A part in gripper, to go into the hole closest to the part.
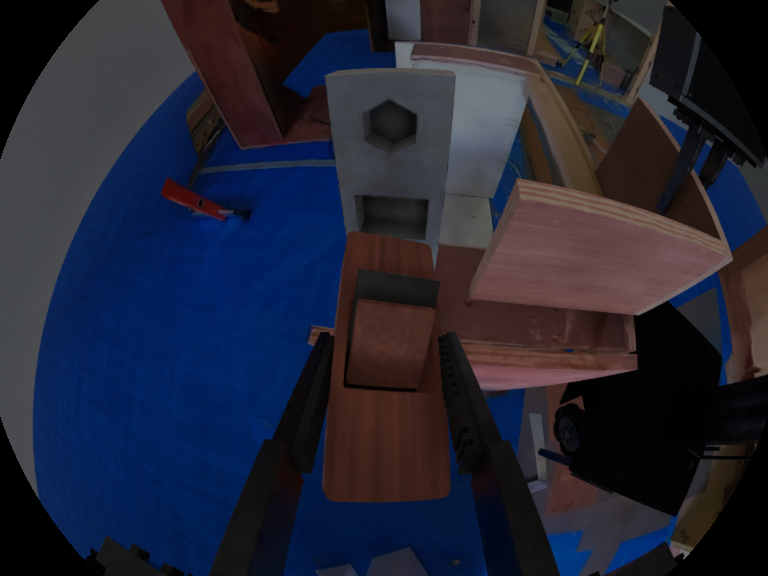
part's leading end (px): [383, 256]
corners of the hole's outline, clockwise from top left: [354, 194], [428, 199], [425, 240], [358, 234]
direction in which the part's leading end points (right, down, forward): [0.01, -0.82, 0.58]
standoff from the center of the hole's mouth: 29.0 mm
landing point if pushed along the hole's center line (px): [391, 222]
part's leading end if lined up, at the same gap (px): [383, 251]
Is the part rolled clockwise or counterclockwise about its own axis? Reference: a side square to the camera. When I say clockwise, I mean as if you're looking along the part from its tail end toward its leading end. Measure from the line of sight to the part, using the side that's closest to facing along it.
clockwise
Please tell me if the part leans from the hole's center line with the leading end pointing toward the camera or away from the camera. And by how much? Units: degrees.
3 degrees toward
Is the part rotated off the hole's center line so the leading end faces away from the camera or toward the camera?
toward
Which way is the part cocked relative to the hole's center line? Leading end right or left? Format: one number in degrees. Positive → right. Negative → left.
-9
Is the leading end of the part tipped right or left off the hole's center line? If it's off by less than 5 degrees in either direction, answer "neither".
left
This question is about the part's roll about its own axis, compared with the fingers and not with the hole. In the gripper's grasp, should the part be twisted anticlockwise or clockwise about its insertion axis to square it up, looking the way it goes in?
Anticlockwise
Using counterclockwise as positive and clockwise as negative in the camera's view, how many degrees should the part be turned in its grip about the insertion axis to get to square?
+14°
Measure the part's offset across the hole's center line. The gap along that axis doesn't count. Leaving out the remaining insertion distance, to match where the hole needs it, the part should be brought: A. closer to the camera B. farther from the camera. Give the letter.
A
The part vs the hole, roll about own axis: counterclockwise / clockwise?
clockwise
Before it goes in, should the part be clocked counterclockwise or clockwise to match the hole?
counterclockwise
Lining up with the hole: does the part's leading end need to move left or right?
left
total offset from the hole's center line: 3.2 mm
